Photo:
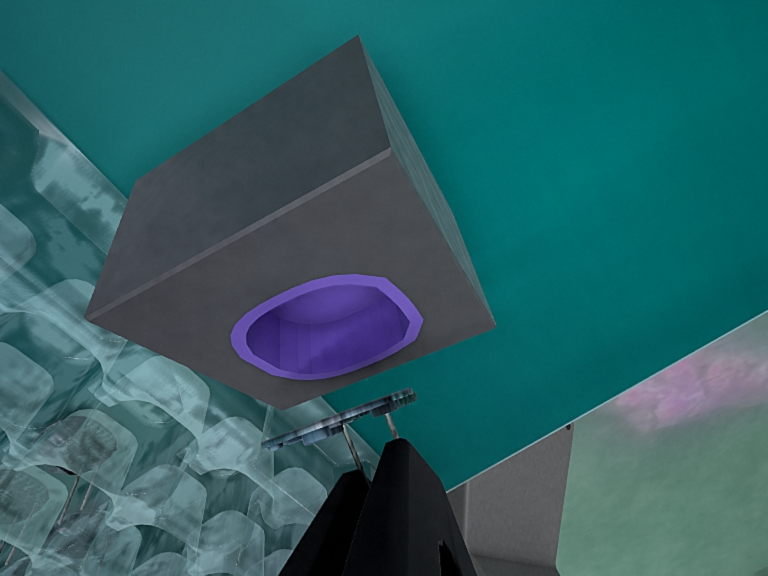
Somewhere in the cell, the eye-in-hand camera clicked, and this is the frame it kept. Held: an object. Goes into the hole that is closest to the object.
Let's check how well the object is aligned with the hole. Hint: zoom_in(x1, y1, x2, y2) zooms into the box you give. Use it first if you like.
zoom_in(190, 240, 520, 570)
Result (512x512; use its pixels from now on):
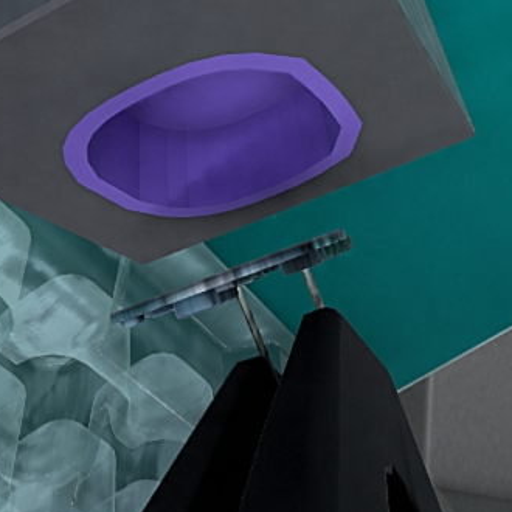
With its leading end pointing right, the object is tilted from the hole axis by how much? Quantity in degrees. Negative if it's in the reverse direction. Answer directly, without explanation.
-13
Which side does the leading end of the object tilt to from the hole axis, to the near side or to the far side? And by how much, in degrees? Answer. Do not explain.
Near side, 23 degrees
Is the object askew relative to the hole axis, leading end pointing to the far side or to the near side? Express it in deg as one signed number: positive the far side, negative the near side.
-23
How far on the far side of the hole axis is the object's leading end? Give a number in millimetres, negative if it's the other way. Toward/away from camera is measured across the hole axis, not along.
0
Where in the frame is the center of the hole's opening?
(216, 146)
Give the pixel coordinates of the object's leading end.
(230, 269)
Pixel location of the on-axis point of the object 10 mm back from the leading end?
(262, 369)
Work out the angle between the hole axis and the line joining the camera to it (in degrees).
56 degrees
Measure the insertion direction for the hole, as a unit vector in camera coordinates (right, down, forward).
[-0.15, -0.76, 0.63]
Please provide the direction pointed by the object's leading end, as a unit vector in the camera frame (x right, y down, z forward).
[-0.34, -0.91, 0.25]
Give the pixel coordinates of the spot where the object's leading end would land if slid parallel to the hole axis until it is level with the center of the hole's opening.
(220, 144)
